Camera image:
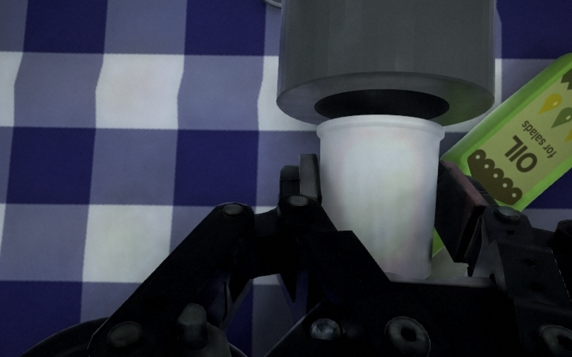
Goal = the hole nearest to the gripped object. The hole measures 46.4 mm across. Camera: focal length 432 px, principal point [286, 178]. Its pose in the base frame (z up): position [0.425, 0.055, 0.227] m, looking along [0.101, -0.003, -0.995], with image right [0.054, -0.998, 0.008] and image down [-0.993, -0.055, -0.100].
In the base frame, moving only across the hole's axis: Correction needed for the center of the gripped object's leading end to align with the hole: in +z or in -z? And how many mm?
+z, 8 mm
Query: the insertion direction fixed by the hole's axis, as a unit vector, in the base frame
[1.00, 0.00, 0.00]
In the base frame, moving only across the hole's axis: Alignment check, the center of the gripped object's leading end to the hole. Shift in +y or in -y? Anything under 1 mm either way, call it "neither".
+y
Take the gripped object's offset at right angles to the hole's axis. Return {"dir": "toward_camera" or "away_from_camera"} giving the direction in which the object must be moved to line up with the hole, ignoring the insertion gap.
{"dir": "toward_camera"}
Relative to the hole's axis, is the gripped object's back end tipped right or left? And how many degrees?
0°
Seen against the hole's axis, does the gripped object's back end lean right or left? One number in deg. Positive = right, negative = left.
0
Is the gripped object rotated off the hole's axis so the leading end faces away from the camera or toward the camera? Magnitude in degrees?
0°
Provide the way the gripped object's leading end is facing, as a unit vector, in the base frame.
[1.00, -0.01, -0.01]
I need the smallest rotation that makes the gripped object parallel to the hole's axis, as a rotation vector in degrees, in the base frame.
[0, 0, 0]
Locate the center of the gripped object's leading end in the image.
[378, 130]
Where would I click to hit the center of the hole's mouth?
[379, 109]
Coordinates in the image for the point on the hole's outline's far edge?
[379, 124]
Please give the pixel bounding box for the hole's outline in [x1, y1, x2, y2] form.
[314, 89, 449, 124]
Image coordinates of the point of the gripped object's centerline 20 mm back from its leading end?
[376, 183]
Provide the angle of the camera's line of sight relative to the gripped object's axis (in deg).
77°
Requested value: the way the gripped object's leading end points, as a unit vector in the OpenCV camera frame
[0.06, -0.99, 0.11]
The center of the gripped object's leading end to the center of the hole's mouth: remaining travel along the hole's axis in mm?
6 mm
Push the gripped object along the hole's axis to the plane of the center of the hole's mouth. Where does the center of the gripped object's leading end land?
[379, 115]
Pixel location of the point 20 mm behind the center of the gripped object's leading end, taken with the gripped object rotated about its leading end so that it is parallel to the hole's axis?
[377, 183]
